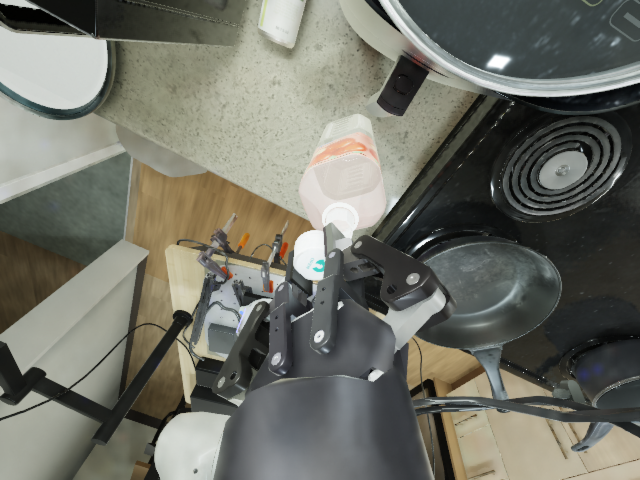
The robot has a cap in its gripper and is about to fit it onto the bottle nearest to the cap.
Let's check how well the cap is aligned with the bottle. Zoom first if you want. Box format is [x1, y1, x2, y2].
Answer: [260, 190, 380, 310]
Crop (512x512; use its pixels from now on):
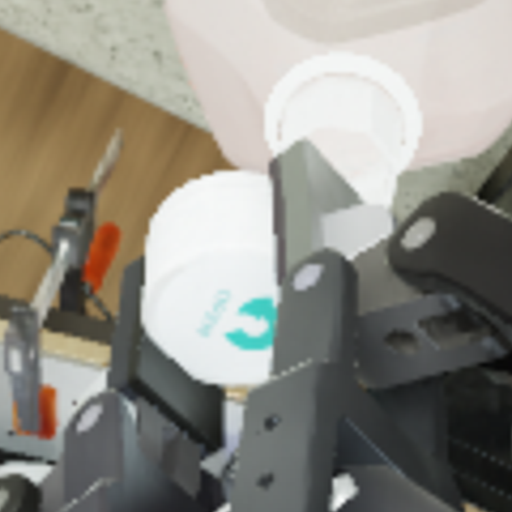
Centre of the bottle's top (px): (335, 175)
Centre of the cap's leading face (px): (236, 244)
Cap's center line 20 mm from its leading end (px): (236, 312)
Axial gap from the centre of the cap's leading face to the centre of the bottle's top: 0.025 m
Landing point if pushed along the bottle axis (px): (253, 171)
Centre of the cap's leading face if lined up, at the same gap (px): (326, 248)

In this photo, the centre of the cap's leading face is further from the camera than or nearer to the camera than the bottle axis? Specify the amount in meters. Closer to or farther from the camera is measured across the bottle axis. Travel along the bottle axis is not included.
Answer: Further, 0.003 m

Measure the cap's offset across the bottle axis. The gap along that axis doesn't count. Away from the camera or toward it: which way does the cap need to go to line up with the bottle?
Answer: toward
